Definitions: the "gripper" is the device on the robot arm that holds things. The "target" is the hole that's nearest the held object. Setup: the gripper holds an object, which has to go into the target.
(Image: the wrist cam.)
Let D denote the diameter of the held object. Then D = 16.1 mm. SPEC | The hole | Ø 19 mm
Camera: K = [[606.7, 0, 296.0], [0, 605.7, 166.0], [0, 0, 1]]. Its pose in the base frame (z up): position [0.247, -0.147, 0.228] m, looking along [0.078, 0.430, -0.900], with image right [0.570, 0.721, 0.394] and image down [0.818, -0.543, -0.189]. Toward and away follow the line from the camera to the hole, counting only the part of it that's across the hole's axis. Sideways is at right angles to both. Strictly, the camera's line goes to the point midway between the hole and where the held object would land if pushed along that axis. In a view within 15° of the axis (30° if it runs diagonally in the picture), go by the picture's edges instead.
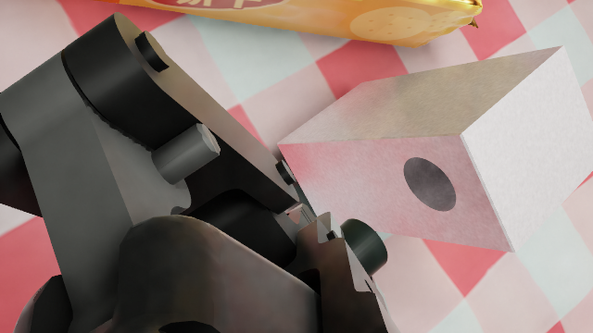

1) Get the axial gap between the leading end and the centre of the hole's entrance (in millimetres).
26.3 mm

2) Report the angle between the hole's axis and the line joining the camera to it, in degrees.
56.1°

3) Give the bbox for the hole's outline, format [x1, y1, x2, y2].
[403, 157, 456, 211]

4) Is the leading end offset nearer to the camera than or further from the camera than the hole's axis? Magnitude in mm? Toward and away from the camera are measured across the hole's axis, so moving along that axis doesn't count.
Further, 3.0 mm

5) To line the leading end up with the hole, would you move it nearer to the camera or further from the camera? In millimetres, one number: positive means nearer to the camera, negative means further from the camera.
3.0

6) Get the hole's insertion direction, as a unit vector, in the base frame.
[0.00, 1.00, 0.00]

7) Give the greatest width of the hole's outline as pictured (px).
66 px

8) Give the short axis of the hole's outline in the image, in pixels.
37 px

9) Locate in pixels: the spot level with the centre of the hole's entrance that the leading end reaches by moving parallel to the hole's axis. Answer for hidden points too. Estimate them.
[425, 189]

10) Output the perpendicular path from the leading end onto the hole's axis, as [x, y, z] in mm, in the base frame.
[-1.0, 0.0, 2.9]

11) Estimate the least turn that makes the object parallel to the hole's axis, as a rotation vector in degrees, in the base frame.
[3, 0, 1]

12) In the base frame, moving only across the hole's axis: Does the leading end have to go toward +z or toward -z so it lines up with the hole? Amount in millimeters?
+z, 2.9 mm

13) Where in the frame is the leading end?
[365, 241]

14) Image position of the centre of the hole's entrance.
[429, 184]

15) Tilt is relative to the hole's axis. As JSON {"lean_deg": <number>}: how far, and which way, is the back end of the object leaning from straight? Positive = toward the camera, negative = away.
{"lean_deg": 3.6}

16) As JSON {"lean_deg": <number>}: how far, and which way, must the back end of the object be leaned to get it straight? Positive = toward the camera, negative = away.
{"lean_deg": -3.6}
